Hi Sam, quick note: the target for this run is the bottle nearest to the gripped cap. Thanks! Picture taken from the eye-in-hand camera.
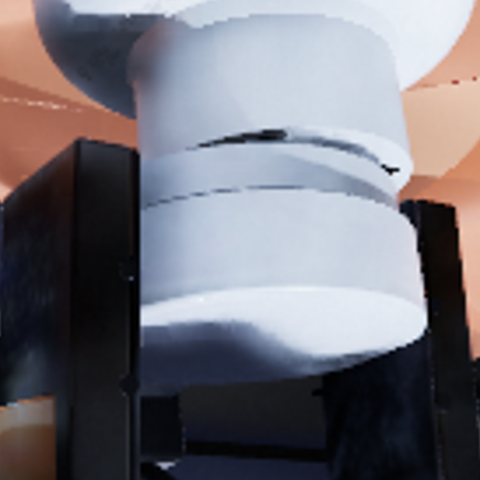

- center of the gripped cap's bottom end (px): (242, 208)
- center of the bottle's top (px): (276, 185)
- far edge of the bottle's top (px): (279, 231)
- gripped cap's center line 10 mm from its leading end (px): (248, 288)
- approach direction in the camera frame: [-0.10, -0.91, 0.41]
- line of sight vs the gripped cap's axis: 69°
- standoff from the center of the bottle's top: 1.7 mm
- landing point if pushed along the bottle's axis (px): (241, 194)
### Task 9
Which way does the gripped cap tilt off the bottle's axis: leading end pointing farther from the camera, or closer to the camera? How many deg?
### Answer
1° farther
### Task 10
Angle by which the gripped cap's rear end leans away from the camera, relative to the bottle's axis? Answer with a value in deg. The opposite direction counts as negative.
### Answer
-1
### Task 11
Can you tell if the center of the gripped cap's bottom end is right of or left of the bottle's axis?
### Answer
left
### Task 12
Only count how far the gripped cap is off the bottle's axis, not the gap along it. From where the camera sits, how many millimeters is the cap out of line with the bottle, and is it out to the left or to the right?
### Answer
4.3 mm, to the left
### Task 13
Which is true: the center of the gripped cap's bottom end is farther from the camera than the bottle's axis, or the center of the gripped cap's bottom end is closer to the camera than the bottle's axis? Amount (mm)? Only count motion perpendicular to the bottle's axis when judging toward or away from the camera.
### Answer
1.7 mm farther
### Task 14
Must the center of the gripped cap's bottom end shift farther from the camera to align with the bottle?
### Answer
no
